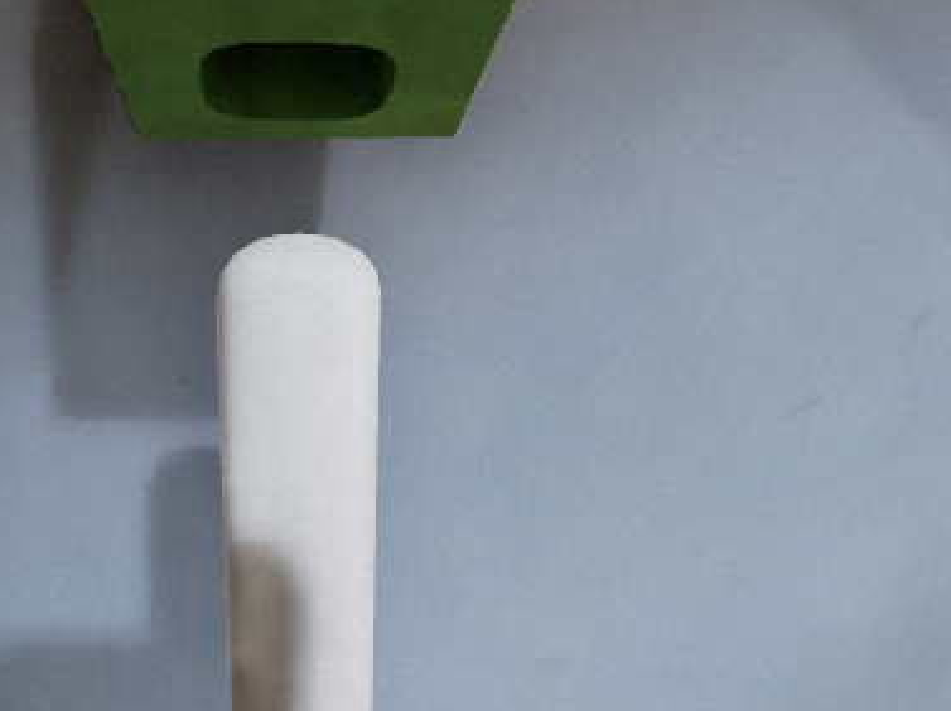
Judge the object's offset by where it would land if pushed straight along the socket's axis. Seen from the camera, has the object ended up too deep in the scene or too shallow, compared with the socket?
Too deep
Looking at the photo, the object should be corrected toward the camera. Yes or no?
Yes
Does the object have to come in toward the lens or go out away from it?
in
